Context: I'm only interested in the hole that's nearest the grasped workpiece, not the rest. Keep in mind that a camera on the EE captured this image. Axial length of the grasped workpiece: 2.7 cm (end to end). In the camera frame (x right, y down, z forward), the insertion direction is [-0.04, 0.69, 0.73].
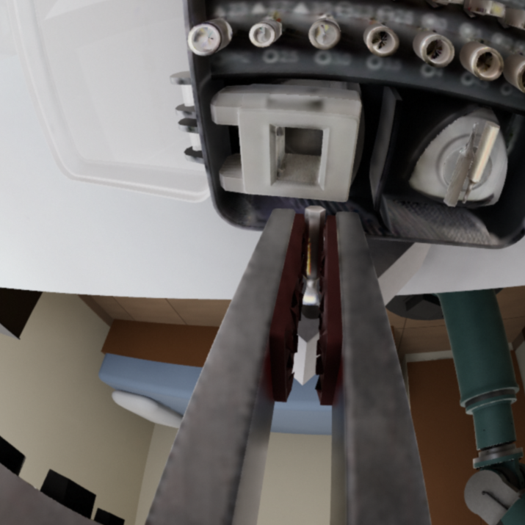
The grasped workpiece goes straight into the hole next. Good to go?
Not yet. Tilt the grasped workpiece's rear end 18° toward the viewer, pivoting on its leading end. Then guide it straight in.

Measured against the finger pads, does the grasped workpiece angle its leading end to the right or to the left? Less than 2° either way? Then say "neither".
neither
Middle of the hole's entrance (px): (312, 309)
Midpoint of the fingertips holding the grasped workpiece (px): (314, 244)
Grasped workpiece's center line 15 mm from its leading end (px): (313, 256)
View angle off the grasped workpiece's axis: 51°
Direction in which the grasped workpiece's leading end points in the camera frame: [-0.03, 0.88, 0.48]
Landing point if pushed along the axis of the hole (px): (310, 310)
